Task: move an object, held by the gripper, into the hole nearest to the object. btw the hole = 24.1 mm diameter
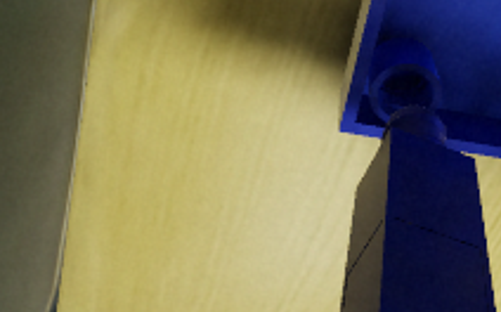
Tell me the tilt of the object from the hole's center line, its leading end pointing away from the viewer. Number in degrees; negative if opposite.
-1
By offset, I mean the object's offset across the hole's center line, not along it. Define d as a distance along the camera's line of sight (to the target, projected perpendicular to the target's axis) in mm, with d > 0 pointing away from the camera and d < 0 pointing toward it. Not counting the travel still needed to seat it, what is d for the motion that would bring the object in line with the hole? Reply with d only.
8.0
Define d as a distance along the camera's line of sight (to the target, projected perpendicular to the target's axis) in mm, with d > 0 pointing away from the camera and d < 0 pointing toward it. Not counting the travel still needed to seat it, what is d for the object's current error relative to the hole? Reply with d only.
-8.0
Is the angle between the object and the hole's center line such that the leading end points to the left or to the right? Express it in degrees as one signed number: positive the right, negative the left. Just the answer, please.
7
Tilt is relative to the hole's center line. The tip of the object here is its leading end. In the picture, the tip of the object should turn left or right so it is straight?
left
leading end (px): [414, 127]
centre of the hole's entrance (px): [405, 95]
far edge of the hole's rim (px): [409, 118]
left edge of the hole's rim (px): [377, 100]
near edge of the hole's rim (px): [401, 71]
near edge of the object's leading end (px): [410, 104]
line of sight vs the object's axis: 38°
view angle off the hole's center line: 32°
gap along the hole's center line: 34.8 mm
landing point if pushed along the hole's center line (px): [405, 79]
